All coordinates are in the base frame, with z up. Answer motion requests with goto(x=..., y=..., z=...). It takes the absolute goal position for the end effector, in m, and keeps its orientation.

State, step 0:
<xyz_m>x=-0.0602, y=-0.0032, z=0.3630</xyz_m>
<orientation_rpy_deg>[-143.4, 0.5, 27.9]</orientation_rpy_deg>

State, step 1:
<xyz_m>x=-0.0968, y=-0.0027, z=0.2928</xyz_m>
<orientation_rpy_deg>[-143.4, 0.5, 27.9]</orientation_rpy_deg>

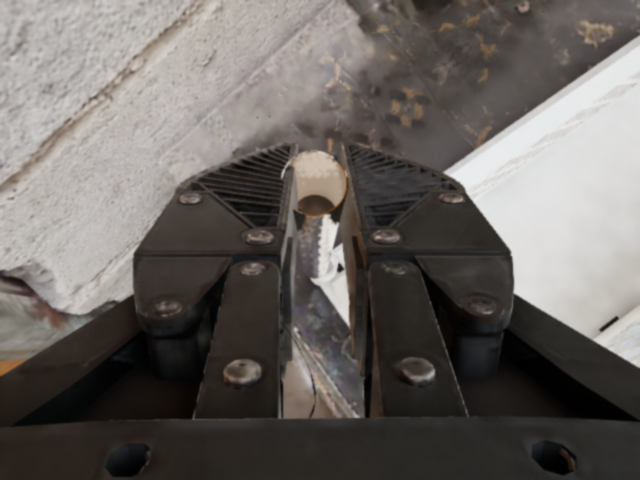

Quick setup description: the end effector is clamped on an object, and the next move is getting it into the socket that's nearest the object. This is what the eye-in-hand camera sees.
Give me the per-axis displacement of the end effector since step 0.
x=-0.0366, y=0.0005, z=-0.0702
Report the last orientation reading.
[-143.4, 0.5, 27.9]
